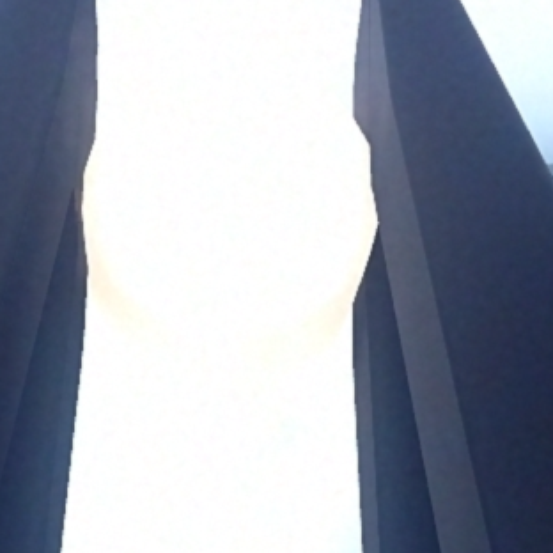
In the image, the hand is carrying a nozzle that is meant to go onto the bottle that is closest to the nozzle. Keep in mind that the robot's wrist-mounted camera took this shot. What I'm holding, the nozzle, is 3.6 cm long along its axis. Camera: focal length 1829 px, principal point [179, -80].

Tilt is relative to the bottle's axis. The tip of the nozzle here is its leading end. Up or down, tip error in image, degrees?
Up 3°
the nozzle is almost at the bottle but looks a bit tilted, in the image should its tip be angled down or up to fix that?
its tip should be angled down.
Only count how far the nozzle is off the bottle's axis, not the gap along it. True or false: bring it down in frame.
False
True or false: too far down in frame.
True
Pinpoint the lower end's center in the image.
[222, 264]
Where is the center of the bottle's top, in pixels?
[222, 347]
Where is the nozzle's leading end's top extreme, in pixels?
[221, 134]
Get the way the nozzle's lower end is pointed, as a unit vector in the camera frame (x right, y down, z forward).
[0.02, 0.40, 0.92]
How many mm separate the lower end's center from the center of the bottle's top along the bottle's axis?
Unclear when looking along the axis: about 28 to 45 mm. A look from the side would help.
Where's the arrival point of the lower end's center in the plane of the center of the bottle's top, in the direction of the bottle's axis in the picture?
[223, 390]
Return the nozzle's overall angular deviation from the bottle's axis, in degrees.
3 degrees
